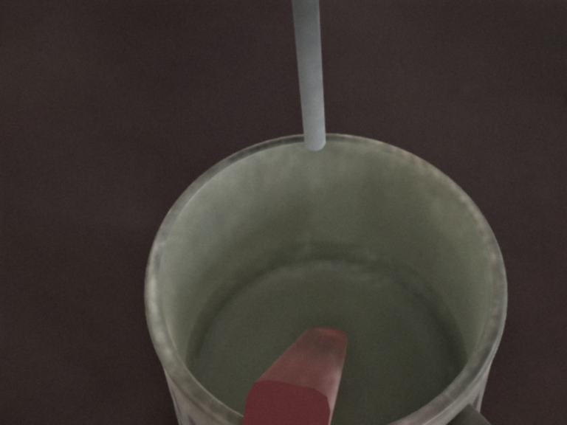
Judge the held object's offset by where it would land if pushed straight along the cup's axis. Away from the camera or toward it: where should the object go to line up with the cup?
Toward it

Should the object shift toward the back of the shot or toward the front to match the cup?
Toward the front

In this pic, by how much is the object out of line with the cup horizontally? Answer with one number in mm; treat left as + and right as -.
+1.4 mm

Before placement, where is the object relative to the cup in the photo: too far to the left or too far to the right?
It's too far to the left.

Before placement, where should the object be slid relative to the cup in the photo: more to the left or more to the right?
It should be slid more to the right.

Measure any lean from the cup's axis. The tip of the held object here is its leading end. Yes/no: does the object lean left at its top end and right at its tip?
yes

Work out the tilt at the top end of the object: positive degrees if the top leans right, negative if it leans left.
-2°
